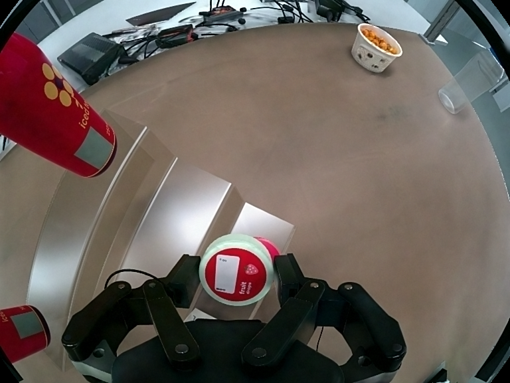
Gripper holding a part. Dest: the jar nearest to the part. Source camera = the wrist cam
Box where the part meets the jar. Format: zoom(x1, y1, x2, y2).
zoom(150, 190, 340, 380)
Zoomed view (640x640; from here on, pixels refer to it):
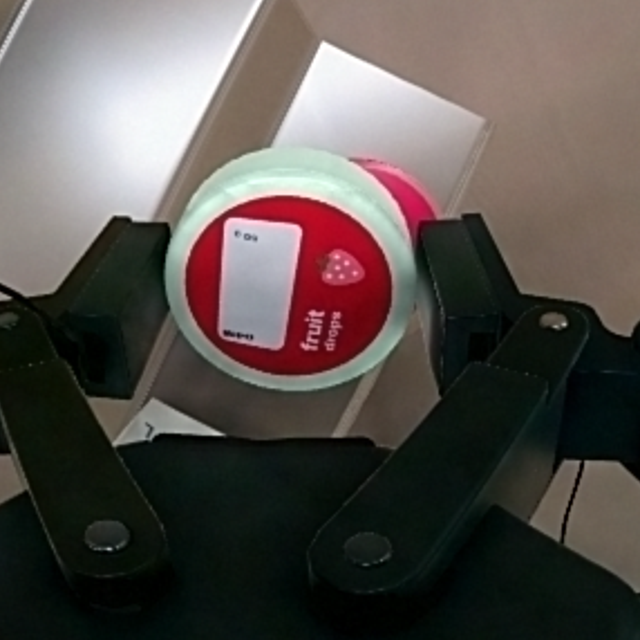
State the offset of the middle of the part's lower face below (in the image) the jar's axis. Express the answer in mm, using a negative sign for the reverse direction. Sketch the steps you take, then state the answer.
Leading end at (293, 257), jar at (361, 259)
Gap along the axis ≈ 10.9 mm
Pushed straight on, it lands at (295, 252)
Its miss has a component of 6.9 px up in the image
Scale that way ≈ 3.9 px/mm
Offset = 6.9 / 3.9 = 1.8 mm
=> -1.8
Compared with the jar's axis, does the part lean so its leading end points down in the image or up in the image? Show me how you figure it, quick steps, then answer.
Leading end at (293, 257)
10 mm back along its center line: (291, 276)
If it were straight, that would be at (292, 262)
The difference has a component of 13.7 px down in the image
At about 4.39 px/mm, that's 13.7 / 4.39 = 3.1 mm
Its tail end leans asin(3.1 / 10) = 18° that way, so its leading end points up in the image
=> up
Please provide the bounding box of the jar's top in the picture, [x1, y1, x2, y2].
[266, 165, 454, 349]
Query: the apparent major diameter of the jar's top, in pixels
188 px
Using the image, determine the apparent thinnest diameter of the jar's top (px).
182 px
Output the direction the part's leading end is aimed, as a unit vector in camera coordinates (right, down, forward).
[-0.02, -0.09, 1.00]
